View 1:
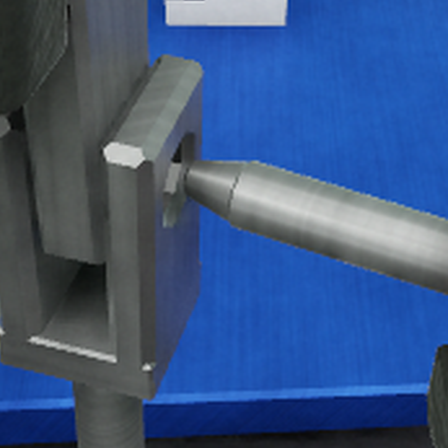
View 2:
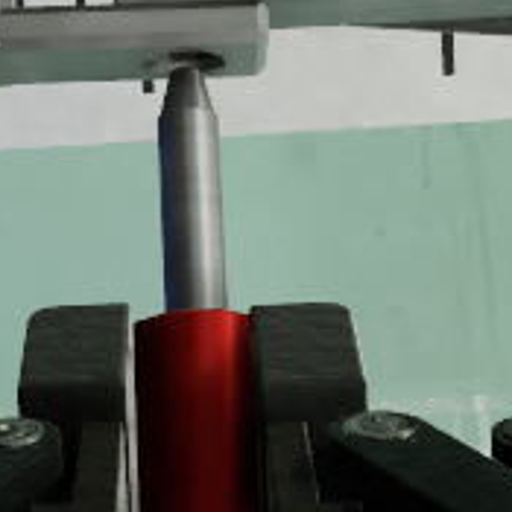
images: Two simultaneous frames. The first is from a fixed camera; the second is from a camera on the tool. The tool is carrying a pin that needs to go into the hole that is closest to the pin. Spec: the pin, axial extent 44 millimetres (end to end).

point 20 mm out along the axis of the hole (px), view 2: (190, 300)
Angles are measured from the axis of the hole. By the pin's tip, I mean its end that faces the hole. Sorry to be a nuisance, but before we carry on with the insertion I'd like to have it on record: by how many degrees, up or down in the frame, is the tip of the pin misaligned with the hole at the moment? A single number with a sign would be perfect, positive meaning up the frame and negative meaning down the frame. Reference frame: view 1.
+4°
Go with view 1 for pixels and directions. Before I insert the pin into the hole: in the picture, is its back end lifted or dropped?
Dropped
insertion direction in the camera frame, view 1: [-0.97, -0.22, 0.10]
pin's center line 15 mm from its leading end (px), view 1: (384, 237)
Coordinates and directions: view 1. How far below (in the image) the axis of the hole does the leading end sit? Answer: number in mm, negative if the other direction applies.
-0.3
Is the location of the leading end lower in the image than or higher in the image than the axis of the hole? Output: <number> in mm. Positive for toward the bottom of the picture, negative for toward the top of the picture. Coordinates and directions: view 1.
-0.3
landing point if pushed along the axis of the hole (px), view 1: (179, 174)
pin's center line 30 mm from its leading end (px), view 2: (201, 428)
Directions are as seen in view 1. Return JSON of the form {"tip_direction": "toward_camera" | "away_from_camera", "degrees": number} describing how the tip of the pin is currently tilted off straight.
{"tip_direction": "away_from_camera", "degrees": 5}
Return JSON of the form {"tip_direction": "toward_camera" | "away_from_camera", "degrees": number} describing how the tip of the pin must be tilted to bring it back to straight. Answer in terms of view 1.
{"tip_direction": "toward_camera", "degrees": 5}
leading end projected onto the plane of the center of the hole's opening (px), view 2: (185, 62)
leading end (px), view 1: (188, 176)
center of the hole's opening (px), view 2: (183, 61)
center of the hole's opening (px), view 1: (178, 178)
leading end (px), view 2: (185, 70)
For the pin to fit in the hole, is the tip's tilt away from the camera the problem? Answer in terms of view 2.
Yes
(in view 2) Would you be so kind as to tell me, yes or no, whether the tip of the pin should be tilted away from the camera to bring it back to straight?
No
